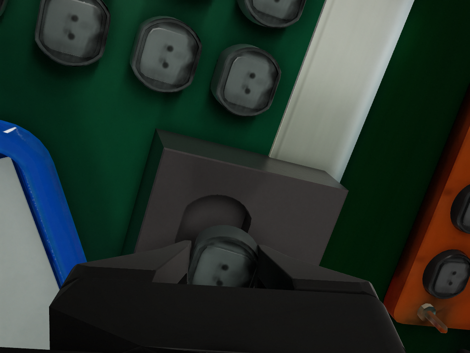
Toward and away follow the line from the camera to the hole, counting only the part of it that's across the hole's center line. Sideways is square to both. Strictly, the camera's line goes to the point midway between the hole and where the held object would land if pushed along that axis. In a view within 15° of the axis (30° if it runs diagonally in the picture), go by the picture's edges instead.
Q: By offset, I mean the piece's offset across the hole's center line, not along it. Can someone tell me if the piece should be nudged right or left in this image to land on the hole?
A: It should be nudged right.
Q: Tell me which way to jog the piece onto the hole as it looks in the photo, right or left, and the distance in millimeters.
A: Right, 0.9 millimeters
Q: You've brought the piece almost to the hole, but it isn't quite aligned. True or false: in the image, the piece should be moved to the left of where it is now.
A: False
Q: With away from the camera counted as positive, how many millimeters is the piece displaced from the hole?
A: 1.8 mm
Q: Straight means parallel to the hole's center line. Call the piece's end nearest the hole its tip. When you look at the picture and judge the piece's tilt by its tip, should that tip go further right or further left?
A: The tip should go further left.
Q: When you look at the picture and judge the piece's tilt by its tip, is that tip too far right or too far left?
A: The tip is too far right.
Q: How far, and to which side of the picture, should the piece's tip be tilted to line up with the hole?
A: 12° to the left
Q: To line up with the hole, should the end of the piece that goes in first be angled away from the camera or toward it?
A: toward
